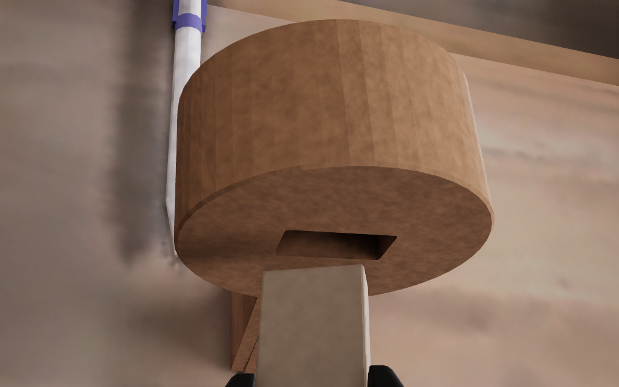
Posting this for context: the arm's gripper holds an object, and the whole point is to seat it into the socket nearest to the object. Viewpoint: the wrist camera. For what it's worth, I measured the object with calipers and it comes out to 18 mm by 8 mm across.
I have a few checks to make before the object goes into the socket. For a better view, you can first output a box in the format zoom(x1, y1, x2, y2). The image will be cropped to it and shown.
zoom(230, 127, 490, 387)
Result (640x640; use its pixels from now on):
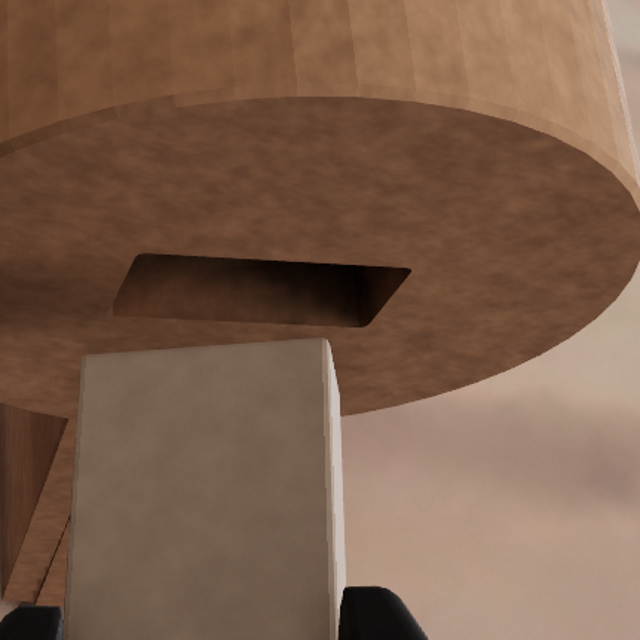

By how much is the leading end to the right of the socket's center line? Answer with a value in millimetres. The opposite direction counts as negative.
-3.9

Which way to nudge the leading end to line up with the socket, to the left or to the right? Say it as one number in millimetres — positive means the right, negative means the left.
3.9

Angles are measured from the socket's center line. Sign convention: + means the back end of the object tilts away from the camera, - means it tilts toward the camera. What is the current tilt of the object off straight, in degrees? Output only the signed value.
-10

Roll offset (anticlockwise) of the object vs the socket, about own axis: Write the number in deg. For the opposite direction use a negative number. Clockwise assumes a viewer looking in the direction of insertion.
23

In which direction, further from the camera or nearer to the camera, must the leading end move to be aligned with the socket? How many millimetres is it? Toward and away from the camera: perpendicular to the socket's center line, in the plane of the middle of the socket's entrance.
0.5 mm further

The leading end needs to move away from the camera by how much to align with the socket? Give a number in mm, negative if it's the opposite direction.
0.5
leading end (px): [211, 373]
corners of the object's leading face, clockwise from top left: [79, 352], [328, 334], [340, 393], [101, 409]
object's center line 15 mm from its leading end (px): [208, 562]
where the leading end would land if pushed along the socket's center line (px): [206, 293]
